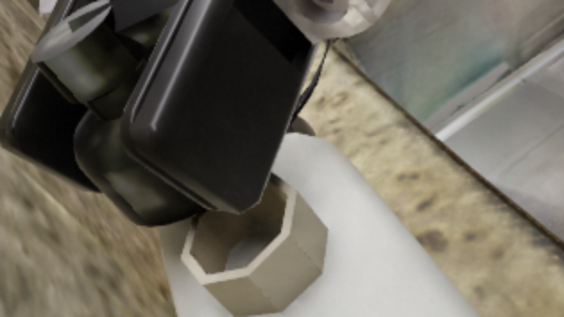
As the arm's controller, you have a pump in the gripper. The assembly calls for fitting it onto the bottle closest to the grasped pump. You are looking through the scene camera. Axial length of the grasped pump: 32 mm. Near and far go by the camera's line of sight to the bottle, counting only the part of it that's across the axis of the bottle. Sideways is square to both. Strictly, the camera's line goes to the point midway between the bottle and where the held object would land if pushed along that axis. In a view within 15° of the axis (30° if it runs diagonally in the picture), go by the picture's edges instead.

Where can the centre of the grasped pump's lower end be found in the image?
(190, 171)

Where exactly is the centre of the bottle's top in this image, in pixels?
(237, 225)

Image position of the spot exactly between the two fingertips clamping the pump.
(121, 175)

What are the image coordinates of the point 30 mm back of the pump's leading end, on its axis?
(71, 32)

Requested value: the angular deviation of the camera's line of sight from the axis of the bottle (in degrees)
53°

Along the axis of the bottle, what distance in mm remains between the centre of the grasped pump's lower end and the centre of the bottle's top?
3.0 mm

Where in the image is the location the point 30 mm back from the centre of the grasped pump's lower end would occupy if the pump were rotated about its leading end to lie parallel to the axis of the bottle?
(68, 35)

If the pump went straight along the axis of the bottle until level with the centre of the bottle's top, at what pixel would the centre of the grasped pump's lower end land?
(200, 183)

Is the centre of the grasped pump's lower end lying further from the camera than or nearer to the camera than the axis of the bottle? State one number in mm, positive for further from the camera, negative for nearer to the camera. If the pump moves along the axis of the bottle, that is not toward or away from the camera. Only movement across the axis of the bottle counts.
14.7
